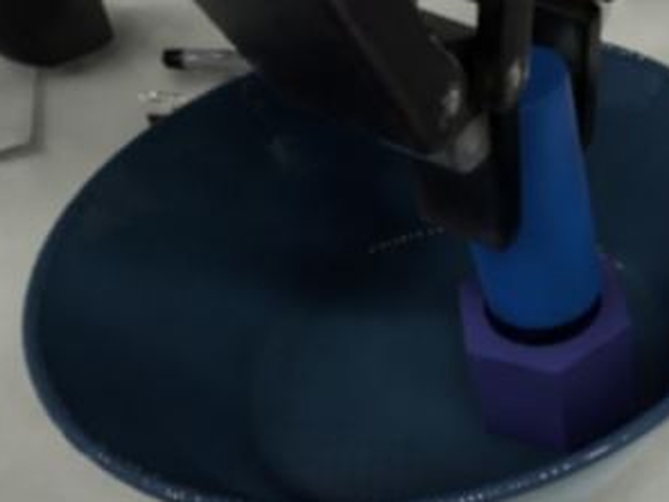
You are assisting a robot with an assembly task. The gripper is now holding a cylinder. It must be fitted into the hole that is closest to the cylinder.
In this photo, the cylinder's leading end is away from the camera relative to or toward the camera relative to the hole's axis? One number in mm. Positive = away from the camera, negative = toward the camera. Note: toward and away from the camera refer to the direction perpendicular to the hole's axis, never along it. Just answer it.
2
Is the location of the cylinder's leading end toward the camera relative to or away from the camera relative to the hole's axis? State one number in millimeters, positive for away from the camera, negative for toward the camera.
2
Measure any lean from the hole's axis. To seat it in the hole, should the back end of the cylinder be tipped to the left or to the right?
right
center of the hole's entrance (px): (543, 301)
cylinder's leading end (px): (544, 288)
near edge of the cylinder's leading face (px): (550, 328)
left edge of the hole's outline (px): (483, 309)
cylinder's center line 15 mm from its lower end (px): (534, 243)
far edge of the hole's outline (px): (537, 262)
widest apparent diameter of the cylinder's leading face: 116 px
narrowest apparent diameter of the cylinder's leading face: 77 px
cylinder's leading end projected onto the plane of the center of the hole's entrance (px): (545, 294)
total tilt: 5°
